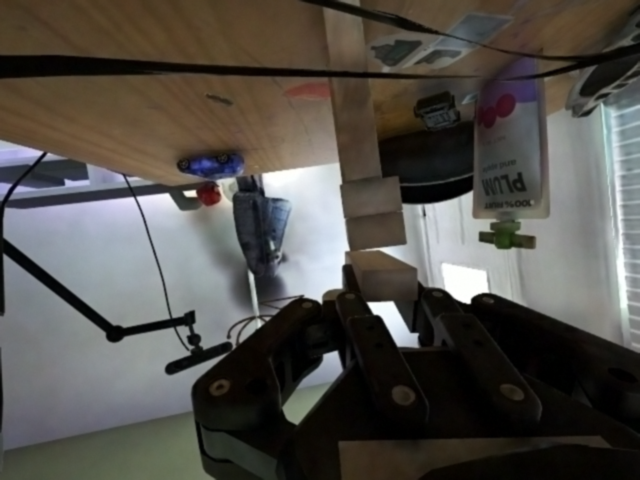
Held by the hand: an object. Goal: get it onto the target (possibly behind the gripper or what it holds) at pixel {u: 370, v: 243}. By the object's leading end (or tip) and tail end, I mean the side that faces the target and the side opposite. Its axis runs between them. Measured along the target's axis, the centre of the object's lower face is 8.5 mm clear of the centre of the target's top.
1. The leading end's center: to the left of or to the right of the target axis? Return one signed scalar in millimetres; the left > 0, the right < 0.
-0.4
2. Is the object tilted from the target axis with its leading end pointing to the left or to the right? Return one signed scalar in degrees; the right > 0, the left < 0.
6.1
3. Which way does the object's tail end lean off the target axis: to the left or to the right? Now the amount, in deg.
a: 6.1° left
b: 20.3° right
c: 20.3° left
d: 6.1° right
a
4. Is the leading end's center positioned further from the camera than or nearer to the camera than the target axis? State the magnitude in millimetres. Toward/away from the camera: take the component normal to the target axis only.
Can't tell exactly from this view: probably between 16.0 mm nearer and 15.0 mm further. I'd look again from closer, or from another side.
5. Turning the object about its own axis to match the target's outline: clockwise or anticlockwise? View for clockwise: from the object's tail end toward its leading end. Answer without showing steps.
anticlockwise
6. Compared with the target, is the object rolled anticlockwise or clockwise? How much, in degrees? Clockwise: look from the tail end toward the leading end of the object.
clockwise, 5.2°
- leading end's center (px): (373, 257)
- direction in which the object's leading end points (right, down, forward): [-0.03, -1.00, -0.07]
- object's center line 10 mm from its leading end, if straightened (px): (375, 275)
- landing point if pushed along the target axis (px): (371, 242)
